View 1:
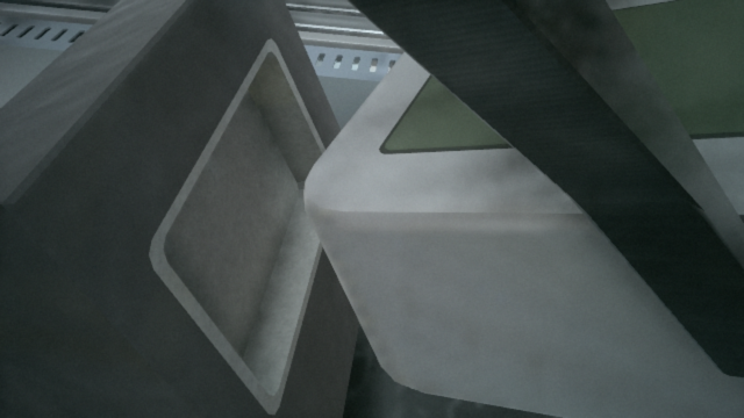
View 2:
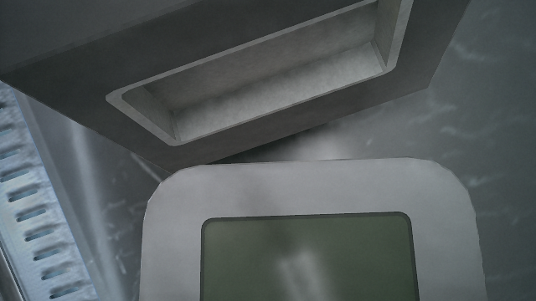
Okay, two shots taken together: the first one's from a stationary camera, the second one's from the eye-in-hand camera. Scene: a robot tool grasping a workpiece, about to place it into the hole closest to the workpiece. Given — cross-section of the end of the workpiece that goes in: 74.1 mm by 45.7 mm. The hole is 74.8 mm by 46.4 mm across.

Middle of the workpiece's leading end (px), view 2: (303, 178)
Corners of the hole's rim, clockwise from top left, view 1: (271, 46), (336, 183), (274, 402), (157, 249)

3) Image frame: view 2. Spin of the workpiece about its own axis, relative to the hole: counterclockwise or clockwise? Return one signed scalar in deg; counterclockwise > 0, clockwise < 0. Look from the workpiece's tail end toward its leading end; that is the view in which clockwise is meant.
-4

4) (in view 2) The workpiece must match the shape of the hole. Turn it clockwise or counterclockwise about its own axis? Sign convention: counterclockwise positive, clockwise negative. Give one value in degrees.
4
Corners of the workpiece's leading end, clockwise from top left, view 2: (172, 163), (436, 152), (399, 189), (213, 196)
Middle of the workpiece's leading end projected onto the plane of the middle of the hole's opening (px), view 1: (273, 207)

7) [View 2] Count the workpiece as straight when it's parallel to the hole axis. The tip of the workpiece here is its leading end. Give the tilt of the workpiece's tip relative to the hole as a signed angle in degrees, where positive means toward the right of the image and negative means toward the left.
+16°

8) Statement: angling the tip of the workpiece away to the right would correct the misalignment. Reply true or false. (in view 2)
false
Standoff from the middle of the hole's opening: 30.7 mm

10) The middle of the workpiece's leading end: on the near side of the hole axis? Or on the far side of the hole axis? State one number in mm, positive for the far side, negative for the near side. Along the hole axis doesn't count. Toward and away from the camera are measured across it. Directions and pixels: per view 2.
0.2
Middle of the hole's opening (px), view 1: (273, 206)
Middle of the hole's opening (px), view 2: (270, 81)
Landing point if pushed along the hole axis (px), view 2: (270, 81)
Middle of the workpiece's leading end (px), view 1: (397, 184)
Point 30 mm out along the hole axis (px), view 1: (393, 183)
